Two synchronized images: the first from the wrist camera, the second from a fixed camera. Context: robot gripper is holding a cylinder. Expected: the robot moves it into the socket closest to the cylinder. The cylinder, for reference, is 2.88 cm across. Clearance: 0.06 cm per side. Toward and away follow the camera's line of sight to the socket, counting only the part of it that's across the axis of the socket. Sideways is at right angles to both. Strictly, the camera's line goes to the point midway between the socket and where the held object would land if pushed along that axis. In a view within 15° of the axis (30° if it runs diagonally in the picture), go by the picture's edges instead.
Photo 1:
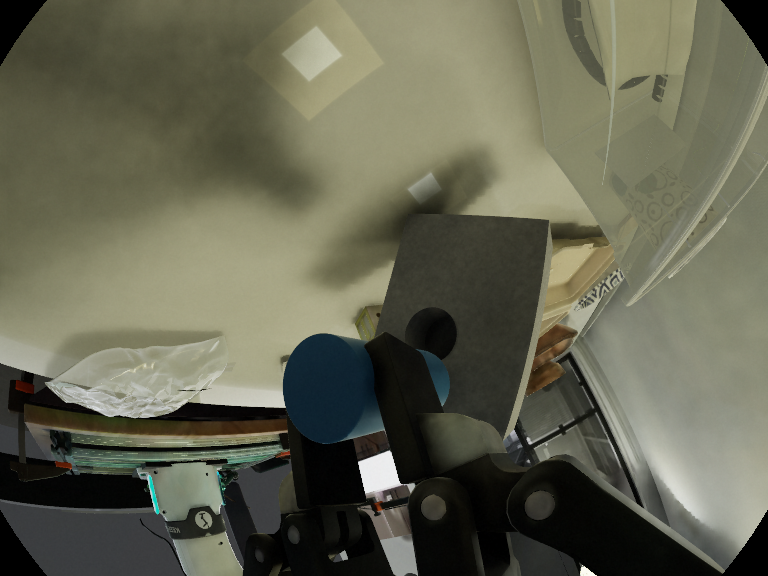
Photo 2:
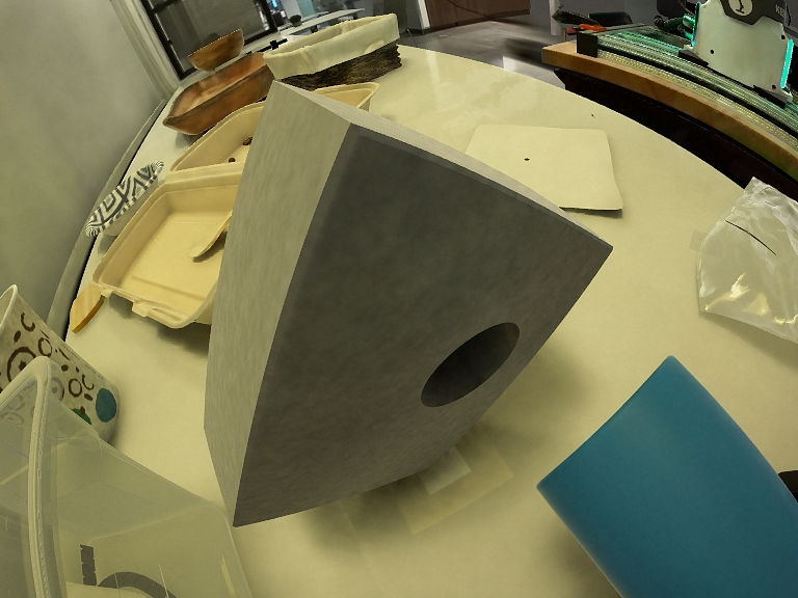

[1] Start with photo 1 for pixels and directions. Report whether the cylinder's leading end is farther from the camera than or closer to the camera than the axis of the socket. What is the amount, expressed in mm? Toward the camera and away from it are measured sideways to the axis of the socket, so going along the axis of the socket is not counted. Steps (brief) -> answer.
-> Photo 1: leading end at [417, 384], socket at [429, 334]
Photo 2: leading end at [606, 423], socket at [472, 368]
Let g be the gap along the axis, d the offset away from photo 1's camera, and s the offset downward in photo 1
s ≈ 23.6 mm
In photo 1 it looks -1.9 mm out along the axis: 0.42 g + 0.89 d - 0.16 s = -1.9
In photo 2 it looks 20.5 mm out along the axis: 0.94 g + 0.27 d - 0.22 s = 20.5
Solving: g = 30.9 mm, d = -12.5 mm
Answer: closer, 12.5 mm
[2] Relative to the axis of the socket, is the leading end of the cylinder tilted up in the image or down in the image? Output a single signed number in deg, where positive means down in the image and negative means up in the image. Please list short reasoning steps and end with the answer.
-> Leading end at [417, 384]
50 mm back along its center line: [340, 388]
If it were straight, that would be at [338, 383]
The difference has a component of 4.3 px down in the image
At about 3.51 px/mm, that's 4.3 / 3.51 = 1.2 mm
Its tail end leans asin(1.2 / 50) = 1° that way, so its leading end points up in the image
Answer: -1
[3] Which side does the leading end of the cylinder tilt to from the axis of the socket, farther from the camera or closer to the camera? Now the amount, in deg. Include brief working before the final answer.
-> Leading end at [417, 384]
50 mm back along its center line: [340, 388]
If it were straight, that would be at [338, 383]
The difference has a component of 3.3 px closer to the camera
At about 2.8 px/mm, that's 3.3 / 2.8 = 1.2 mm
Its tail end leans asin(1.2 / 50) = 1° that way, so its leading end points farther from the camera
Answer: farther, 1°
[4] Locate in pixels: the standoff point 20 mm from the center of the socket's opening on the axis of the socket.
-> [412, 329]
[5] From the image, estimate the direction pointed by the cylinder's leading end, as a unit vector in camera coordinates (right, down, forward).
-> [0.52, 0.24, 0.82]
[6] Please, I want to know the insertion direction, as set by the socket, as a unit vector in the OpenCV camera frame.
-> [0.53, 0.27, 0.80]
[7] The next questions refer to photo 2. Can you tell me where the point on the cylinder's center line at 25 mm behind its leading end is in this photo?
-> [699, 535]
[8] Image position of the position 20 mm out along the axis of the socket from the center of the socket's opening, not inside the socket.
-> [523, 430]
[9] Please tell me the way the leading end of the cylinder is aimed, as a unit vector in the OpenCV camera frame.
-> [-0.48, -0.61, 0.63]
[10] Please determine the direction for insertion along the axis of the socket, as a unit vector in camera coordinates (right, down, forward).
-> [-0.49, -0.63, 0.60]
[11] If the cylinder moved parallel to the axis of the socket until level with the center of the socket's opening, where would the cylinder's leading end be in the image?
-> [485, 295]
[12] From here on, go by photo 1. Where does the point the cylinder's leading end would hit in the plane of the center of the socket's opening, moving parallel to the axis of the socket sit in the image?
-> [444, 383]
